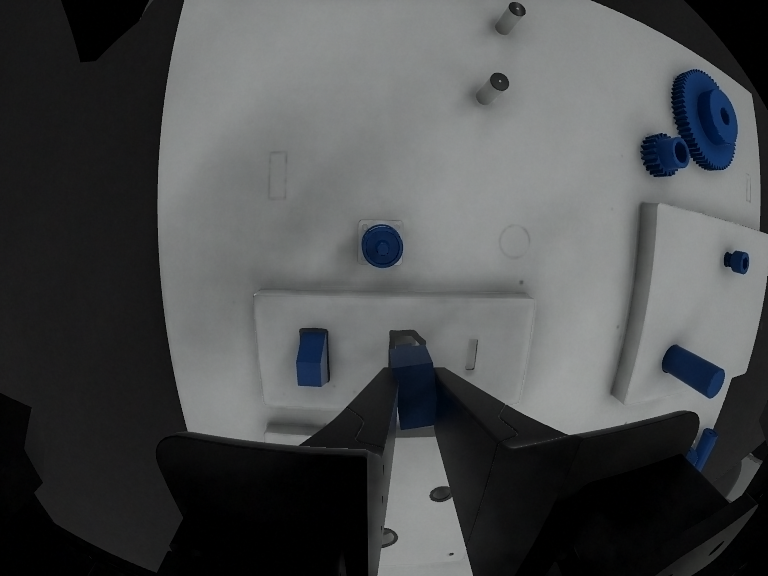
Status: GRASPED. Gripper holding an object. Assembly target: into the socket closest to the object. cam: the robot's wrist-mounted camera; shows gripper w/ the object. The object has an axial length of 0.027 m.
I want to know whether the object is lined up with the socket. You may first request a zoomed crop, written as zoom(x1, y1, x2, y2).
zoom(330, 320, 450, 440)
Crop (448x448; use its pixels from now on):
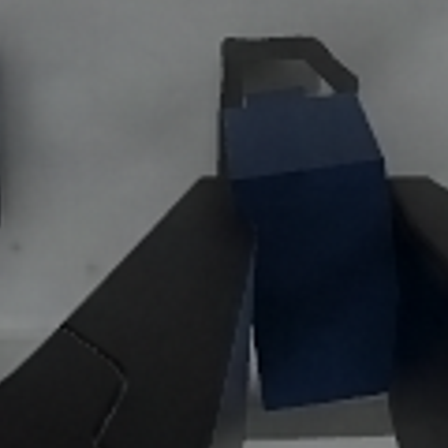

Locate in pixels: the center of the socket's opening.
(286, 138)

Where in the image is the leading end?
(292, 167)

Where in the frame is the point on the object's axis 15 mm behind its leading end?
(307, 230)

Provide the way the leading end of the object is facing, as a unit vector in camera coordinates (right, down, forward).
[-0.02, -0.15, 0.99]

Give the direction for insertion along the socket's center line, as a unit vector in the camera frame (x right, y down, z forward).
[-0.04, -0.20, 0.98]

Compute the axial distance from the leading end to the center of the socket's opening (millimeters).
13.3

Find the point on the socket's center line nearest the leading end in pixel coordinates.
(299, 191)

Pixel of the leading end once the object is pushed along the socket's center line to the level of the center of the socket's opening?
(279, 117)

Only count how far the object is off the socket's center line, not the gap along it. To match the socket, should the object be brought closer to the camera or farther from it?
Farther

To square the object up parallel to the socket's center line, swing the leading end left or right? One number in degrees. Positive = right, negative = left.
-0.1

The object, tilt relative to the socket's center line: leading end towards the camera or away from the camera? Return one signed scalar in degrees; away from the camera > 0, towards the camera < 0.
3.1
